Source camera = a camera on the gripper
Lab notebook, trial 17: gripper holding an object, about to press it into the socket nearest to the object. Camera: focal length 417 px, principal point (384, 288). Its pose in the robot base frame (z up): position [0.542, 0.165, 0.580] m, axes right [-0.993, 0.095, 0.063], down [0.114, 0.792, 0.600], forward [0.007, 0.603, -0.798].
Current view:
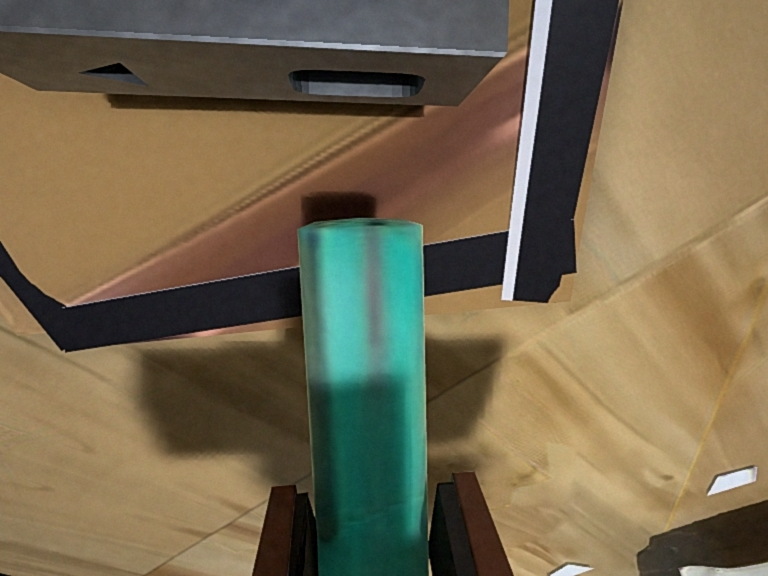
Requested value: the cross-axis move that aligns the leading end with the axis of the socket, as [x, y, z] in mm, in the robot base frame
[0.3, 0.1, -0.3]
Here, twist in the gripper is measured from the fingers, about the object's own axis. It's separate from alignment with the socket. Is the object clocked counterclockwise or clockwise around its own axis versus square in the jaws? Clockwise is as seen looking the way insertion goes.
Clockwise
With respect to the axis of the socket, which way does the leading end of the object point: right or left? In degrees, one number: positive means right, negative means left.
-2
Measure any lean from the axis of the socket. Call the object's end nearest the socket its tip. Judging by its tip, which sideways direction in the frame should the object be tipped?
Right
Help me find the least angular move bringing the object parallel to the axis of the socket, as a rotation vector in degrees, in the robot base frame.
[1, 1, -2]
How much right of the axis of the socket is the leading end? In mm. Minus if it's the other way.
0.2
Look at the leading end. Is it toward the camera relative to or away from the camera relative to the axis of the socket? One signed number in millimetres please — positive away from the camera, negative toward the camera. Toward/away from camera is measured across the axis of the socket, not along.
-0.3
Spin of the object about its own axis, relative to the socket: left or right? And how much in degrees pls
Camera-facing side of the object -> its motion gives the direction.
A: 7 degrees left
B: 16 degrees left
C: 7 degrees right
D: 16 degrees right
C
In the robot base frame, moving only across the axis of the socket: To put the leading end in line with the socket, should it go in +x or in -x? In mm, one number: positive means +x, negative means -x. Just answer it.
0.3
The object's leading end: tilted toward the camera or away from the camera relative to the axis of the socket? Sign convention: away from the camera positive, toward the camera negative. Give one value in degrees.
-1
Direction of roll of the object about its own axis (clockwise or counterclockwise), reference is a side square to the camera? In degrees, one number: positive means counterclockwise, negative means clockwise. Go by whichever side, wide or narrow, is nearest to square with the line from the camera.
-10
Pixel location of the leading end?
(359, 217)
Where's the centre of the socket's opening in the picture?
(357, 84)
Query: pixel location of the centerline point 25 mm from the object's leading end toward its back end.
(364, 349)
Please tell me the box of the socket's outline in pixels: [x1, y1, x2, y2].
[288, 69, 424, 97]
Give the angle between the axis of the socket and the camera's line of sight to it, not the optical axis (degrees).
71
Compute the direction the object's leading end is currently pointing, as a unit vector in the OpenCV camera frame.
[-0.03, -0.99, -0.15]
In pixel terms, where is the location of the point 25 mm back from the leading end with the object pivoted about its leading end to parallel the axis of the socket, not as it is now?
(359, 350)
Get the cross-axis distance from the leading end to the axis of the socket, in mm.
0.4
